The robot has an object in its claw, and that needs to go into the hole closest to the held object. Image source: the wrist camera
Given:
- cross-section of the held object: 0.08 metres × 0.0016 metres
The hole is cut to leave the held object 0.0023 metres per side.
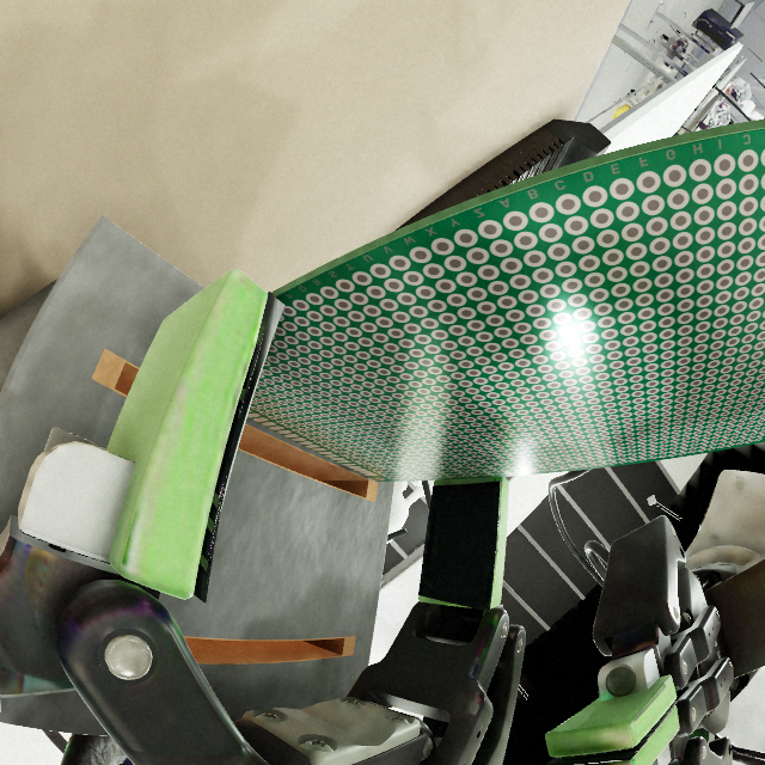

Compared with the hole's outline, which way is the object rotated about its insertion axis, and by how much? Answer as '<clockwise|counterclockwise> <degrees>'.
clockwise 2
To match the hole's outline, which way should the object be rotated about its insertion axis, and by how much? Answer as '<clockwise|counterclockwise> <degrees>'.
counterclockwise 2
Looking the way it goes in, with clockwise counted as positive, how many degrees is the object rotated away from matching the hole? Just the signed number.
+2
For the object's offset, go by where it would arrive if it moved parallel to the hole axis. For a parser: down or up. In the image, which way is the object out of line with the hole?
up
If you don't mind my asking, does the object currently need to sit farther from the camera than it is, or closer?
closer
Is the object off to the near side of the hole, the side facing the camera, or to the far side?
far
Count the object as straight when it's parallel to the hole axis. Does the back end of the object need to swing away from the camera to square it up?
Yes
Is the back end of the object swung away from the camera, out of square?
No
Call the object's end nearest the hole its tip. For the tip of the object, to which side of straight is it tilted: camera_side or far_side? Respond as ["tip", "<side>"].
["tip", "far_side"]
